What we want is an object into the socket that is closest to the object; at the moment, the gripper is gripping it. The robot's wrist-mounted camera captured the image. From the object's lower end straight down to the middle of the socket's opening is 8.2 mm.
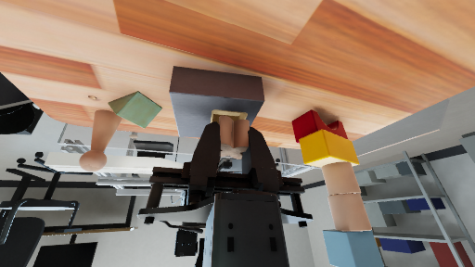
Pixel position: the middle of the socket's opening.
x=228, y=120
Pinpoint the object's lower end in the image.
x=231, y=125
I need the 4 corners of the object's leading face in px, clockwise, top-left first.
x=220, y=114, x=250, y=119, x=241, y=135, x=214, y=131
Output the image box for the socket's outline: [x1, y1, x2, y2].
[211, 110, 247, 129]
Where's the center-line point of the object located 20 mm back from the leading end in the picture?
x=231, y=146
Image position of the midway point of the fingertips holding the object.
x=231, y=133
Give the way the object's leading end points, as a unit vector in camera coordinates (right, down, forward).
[0.00, -0.86, 0.51]
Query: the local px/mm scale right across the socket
1.1
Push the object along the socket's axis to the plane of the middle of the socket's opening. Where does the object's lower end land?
x=231, y=117
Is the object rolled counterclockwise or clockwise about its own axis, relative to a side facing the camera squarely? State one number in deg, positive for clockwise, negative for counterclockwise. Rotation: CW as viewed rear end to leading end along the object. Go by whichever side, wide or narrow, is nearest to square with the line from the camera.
+14
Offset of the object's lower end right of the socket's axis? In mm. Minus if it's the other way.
+3
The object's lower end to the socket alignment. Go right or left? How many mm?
left, 3 mm
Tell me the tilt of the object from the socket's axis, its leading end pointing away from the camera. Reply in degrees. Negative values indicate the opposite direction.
+4
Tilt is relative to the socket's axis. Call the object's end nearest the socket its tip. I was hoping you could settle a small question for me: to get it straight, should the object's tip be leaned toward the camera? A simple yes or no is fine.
Yes
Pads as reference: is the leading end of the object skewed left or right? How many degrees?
left, 1°
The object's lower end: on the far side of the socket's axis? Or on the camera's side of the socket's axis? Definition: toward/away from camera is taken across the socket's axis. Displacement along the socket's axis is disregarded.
camera's side
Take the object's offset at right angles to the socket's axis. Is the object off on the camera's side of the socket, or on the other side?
the camera's side
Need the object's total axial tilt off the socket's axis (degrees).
5°
